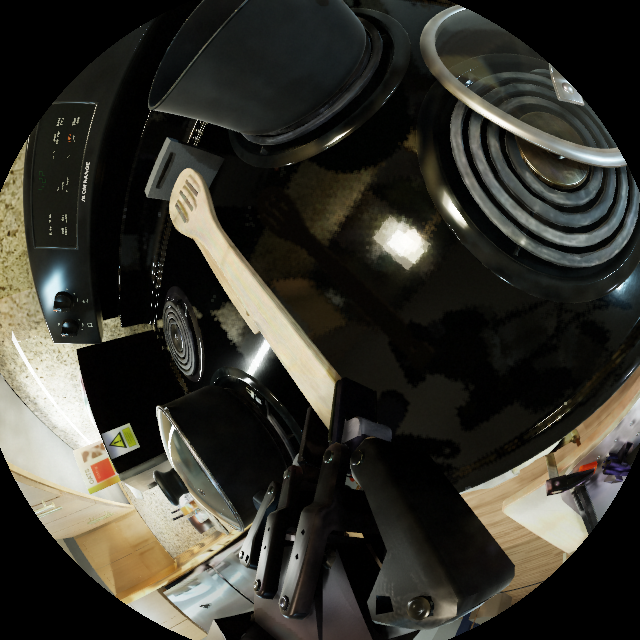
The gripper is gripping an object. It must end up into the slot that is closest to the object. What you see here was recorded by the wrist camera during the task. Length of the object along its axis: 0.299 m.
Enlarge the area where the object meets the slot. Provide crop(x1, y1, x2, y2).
crop(90, 120, 250, 280)
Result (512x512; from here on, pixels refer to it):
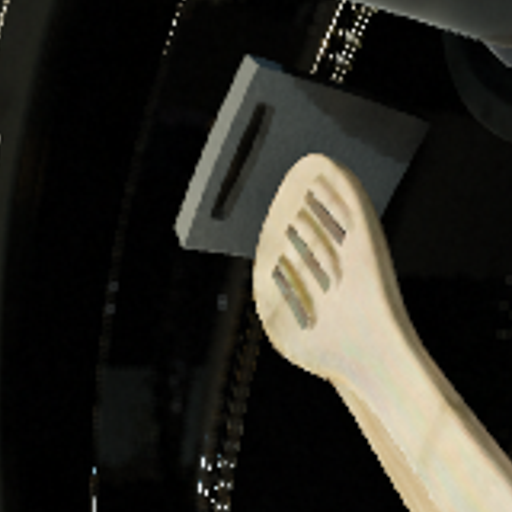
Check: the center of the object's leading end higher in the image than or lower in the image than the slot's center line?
lower
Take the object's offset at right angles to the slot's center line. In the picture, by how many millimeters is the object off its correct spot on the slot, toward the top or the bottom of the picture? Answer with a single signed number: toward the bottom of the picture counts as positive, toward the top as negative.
+10.2 mm
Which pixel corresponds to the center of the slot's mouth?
(243, 163)
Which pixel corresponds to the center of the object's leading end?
(278, 204)
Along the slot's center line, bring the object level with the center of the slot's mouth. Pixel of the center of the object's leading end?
(261, 178)
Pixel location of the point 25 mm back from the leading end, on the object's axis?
(295, 232)
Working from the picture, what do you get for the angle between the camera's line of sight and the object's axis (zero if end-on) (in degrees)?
26.8
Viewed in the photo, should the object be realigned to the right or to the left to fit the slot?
Left
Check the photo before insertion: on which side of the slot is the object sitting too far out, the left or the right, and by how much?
The right, 3.1 mm
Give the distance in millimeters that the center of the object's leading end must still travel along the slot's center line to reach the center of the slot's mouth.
Unclear at this size: about 19 to 51 mm. A closer look would help.
